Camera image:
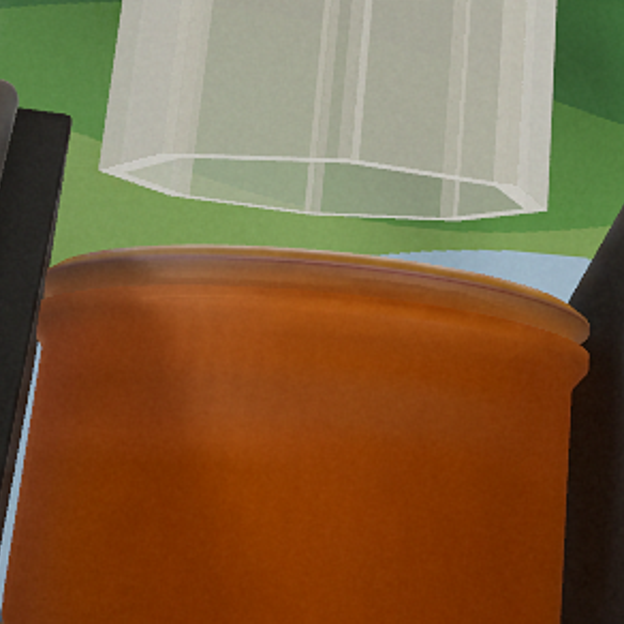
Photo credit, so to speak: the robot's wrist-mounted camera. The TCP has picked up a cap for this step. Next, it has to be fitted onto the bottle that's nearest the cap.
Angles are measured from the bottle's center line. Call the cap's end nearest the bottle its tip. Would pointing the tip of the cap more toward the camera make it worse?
No
